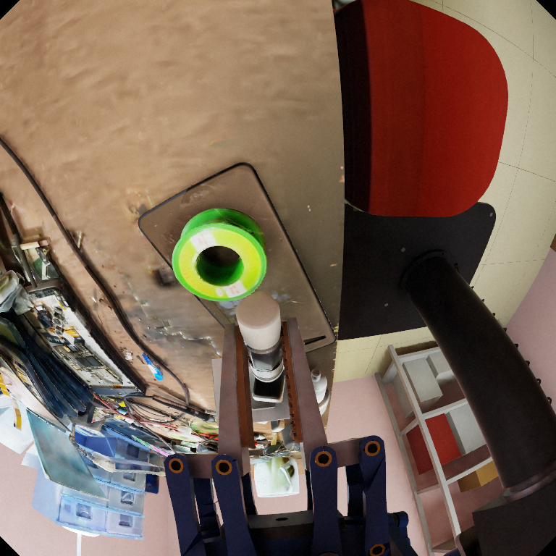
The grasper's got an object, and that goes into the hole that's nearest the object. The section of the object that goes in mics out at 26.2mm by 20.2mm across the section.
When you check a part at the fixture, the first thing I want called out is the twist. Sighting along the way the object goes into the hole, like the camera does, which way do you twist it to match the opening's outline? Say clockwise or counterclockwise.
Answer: counterclockwise
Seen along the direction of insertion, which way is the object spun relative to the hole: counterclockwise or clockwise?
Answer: It's spun clockwise.
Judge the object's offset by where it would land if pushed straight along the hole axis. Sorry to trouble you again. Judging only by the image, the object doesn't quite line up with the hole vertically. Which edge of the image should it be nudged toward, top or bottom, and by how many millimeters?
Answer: Bottom, 2.4 mm
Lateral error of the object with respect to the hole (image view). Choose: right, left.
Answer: Right
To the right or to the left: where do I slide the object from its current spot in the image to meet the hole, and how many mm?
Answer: To the left, 9.3 mm
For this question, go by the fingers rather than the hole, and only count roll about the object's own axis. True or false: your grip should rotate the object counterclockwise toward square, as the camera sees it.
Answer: True
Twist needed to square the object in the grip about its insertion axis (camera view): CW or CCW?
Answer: CCW
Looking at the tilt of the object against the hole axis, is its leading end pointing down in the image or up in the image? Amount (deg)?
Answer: down, 17 degrees
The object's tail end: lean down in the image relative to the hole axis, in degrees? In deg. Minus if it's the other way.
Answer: -17
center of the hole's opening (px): (257, 387)
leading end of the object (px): (270, 383)
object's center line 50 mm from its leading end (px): (263, 346)
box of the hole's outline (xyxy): [238, 364, 275, 410]
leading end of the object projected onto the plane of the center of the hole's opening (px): (271, 384)
